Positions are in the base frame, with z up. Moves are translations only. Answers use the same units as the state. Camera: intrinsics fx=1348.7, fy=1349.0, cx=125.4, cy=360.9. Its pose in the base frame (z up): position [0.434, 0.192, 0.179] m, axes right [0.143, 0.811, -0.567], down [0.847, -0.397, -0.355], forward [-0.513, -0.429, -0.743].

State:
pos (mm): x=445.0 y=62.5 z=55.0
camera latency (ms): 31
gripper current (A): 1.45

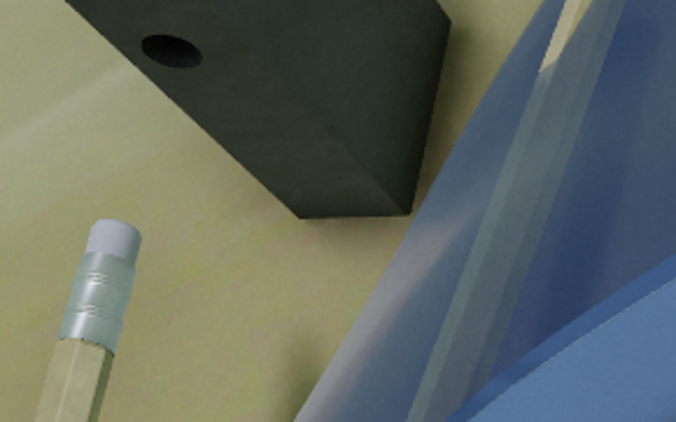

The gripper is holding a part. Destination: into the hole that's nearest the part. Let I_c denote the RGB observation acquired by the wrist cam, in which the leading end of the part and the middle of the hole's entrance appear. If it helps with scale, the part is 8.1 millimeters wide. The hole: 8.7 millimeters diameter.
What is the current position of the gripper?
x=445.0 y=62.5 z=55.0
